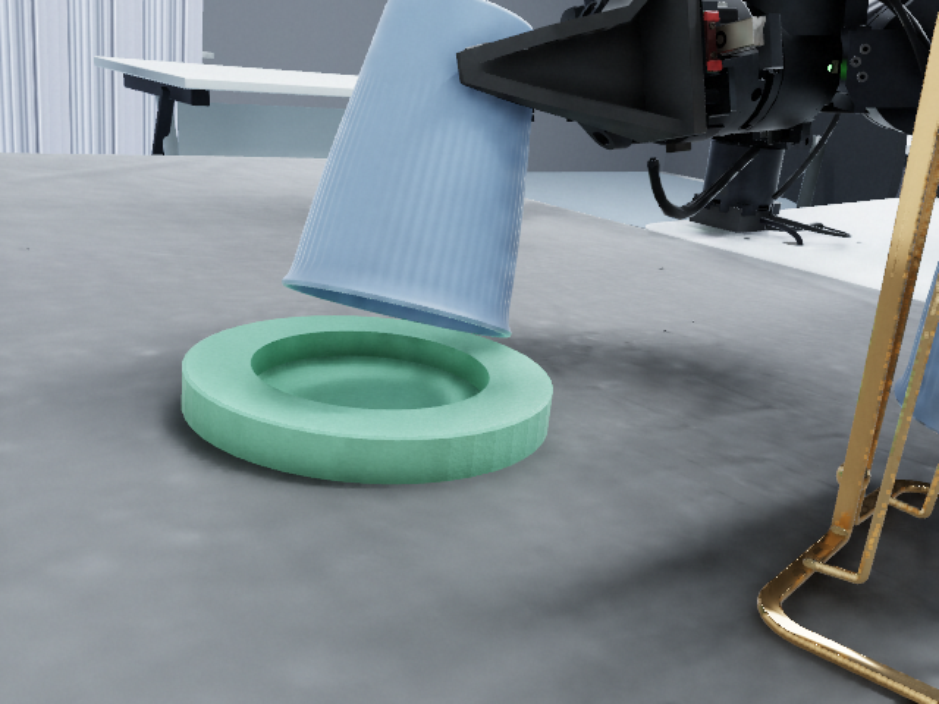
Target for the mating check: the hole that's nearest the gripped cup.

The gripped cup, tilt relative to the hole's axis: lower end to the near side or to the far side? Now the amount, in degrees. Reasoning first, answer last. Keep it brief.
If it were straight, the gripped cup would be seen about 74° from end-on
It's seen about 93° from end-on
Its back end leans 93 - 74 = 19° to the far side, so its lower end points to the near side
So: Near side, 19°

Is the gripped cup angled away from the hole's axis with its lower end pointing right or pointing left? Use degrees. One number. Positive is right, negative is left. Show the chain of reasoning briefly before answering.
Lower end at [396, 312]
50 mm back along its center line: [426, 178]
If it were straight, that would be at [407, 173]
The difference has a component of 20.2 px right
At about 2.83 px/mm, that's 20.2 / 2.83 = 7.1 mm
Its back end leans asin(7.1 / 50) = 8° that way, so its lower end points left
So: -8
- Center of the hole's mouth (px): [371, 365]
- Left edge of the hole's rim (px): [251, 356]
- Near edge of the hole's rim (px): [367, 408]
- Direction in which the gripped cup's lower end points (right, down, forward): [-0.22, 0.98, -0.03]
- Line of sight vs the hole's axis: 71°
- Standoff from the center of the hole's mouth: 21.2 mm
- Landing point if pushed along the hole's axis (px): [392, 368]
